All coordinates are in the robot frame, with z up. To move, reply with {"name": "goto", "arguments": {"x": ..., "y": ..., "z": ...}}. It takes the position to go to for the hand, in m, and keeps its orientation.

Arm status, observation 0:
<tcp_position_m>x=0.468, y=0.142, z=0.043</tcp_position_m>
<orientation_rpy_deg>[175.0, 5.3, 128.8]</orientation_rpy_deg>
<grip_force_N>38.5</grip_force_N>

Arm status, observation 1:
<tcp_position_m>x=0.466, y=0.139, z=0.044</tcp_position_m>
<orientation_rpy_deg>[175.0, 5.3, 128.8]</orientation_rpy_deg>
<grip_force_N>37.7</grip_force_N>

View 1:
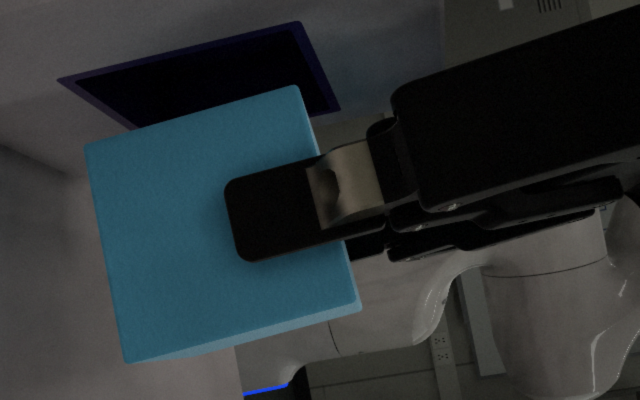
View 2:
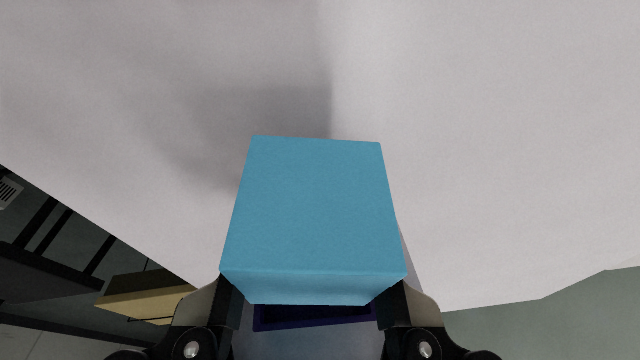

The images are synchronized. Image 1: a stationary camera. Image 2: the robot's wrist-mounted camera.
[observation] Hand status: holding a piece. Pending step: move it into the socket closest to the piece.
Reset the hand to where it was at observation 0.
{"name": "goto", "arguments": {"x": 0.468, "y": 0.142, "z": 0.043}}
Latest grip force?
37.7 N
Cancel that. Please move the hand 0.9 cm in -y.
{"name": "goto", "arguments": {"x": 0.466, "y": 0.130, "z": 0.044}}
